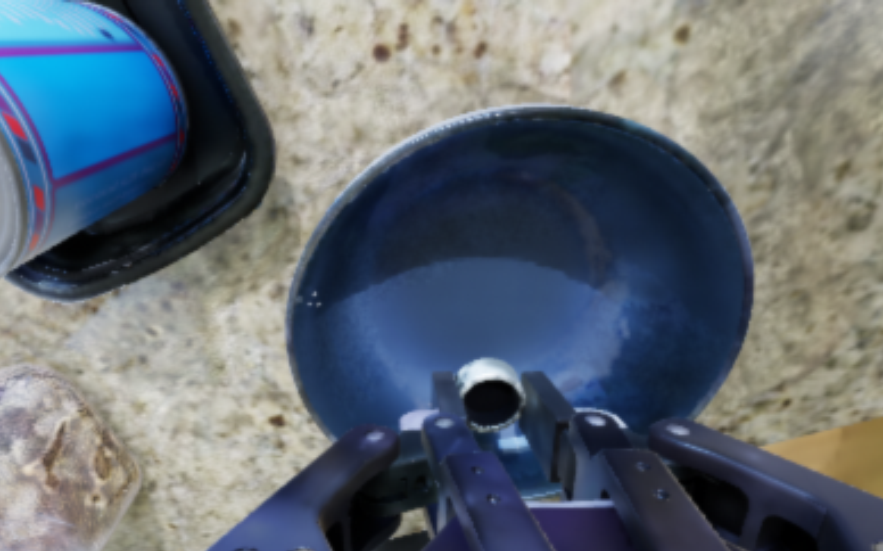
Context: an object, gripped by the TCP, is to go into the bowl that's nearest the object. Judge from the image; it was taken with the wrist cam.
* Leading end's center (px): x=484, y=387
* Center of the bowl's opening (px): x=506, y=358
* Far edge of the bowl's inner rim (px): x=538, y=498
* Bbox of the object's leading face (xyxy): [451, 358, 518, 414]
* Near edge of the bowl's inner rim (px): x=454, y=133
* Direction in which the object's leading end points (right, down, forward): [0.01, -0.49, 0.87]
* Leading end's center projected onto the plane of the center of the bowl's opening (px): x=477, y=351
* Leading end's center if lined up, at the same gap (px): x=516, y=394
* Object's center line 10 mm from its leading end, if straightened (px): x=488, y=405
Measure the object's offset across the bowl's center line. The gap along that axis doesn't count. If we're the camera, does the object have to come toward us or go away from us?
away from us
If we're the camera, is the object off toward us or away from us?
toward us
